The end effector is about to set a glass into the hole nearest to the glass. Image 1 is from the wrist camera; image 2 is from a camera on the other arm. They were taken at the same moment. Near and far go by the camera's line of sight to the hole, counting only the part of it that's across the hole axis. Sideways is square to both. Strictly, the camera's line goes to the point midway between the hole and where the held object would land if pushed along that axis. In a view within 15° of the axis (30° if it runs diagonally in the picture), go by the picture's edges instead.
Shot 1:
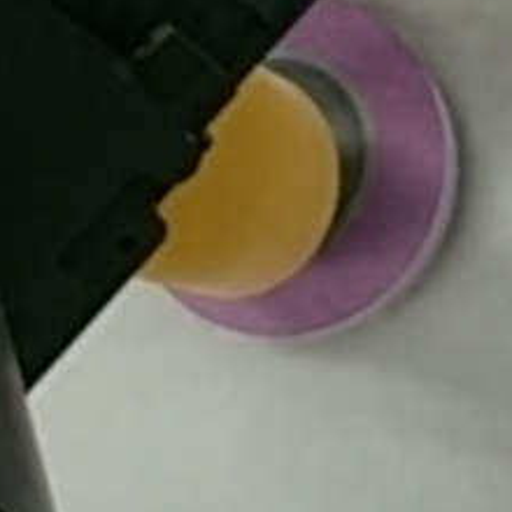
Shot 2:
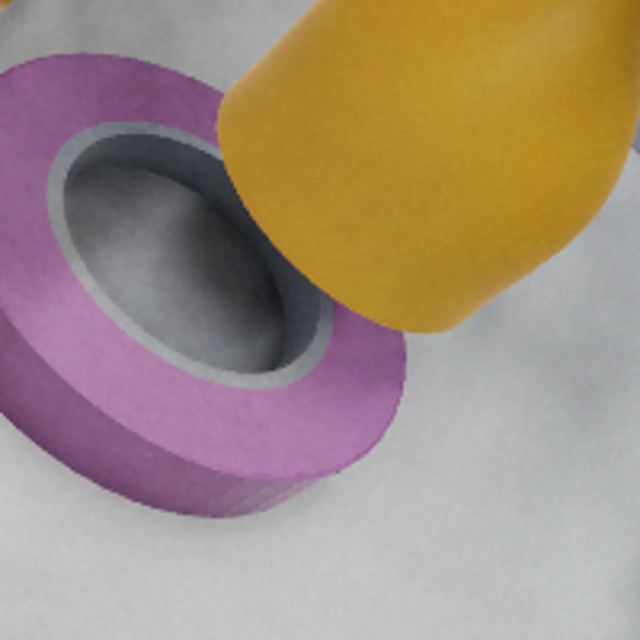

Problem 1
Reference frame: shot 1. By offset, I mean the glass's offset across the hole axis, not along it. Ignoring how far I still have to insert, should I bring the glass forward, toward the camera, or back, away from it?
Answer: I should bring it back.
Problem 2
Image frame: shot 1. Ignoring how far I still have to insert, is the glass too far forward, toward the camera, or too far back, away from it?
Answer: It's too far forward.
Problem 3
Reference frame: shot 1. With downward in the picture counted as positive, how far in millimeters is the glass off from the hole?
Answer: +16 mm
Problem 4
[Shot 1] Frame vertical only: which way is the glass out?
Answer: Toward the bottom
